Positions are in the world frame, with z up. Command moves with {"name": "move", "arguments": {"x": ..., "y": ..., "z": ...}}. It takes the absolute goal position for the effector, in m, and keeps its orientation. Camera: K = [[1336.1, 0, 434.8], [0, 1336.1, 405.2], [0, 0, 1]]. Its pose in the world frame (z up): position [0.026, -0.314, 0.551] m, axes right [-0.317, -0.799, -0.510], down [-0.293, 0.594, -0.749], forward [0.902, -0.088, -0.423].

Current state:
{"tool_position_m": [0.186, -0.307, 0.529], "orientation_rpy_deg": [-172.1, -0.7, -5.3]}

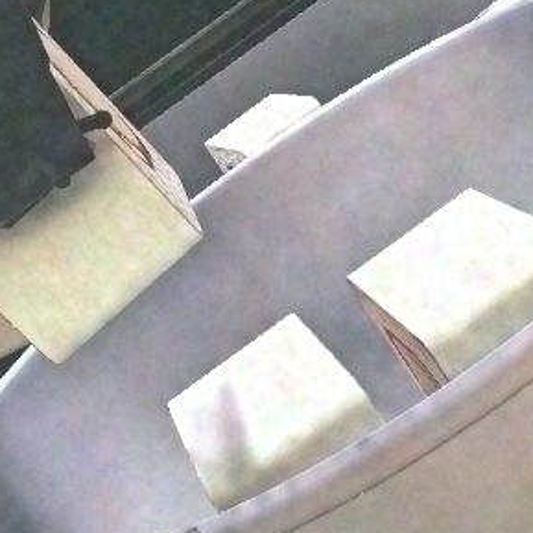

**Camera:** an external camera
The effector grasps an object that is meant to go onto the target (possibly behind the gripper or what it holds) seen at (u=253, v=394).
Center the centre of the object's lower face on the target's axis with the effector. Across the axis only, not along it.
{"name": "move", "arguments": {"x": 0.183, "y": -0.298, "z": 0.529}}
